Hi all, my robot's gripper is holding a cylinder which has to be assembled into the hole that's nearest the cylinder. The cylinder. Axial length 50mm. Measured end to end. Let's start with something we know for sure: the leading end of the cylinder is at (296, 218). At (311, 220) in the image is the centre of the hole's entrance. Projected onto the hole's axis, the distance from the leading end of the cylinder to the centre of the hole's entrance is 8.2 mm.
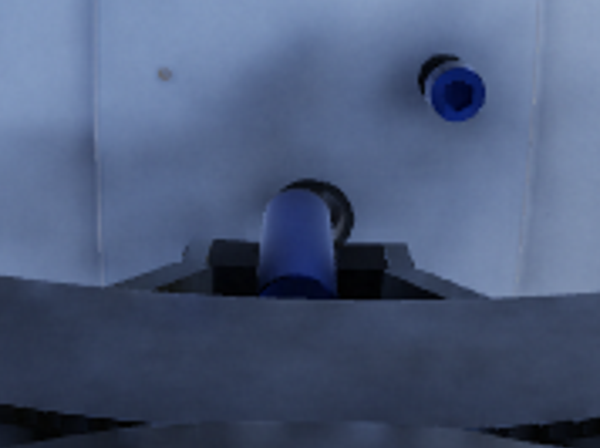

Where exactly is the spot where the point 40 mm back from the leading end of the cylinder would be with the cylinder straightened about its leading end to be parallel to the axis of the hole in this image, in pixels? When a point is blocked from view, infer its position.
(297, 291)

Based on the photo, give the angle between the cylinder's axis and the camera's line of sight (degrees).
21 degrees

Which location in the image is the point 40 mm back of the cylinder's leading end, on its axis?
(296, 289)

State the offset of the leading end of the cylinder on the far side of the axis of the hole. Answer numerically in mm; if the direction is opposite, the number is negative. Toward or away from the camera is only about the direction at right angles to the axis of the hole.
-3.9

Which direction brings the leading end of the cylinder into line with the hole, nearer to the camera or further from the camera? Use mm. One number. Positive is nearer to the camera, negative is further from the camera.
-3.9

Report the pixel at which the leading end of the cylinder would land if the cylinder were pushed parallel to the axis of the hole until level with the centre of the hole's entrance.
(296, 206)

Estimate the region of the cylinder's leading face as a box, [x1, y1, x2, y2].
[263, 187, 330, 248]

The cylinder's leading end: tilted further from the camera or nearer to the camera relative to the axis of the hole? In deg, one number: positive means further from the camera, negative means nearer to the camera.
+1
